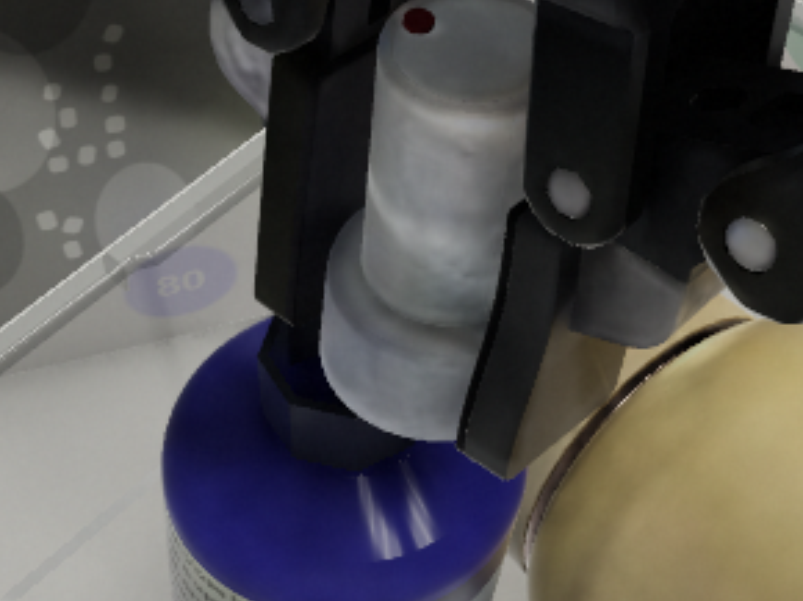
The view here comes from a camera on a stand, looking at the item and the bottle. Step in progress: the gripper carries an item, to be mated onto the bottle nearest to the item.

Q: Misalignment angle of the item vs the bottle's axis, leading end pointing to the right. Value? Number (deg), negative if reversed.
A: -1
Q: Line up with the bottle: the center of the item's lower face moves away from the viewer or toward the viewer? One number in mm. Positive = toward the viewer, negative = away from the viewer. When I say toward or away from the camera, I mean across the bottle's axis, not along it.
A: -9.9
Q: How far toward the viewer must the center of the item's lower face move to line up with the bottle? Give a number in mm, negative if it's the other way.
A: -9.9
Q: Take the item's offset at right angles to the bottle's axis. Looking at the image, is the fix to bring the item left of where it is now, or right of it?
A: The fix is to bring it left.
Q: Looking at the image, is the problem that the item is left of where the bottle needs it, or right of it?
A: It's right of it.
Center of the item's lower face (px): (436, 349)
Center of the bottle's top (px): (345, 347)
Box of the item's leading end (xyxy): [320, 263, 552, 442]
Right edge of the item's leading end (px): (553, 351)
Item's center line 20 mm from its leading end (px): (445, 233)
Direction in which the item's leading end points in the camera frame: [-0.01, 0.59, 0.80]
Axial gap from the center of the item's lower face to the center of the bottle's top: 12.0 mm
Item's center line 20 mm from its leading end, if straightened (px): (440, 235)
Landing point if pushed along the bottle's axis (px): (434, 409)
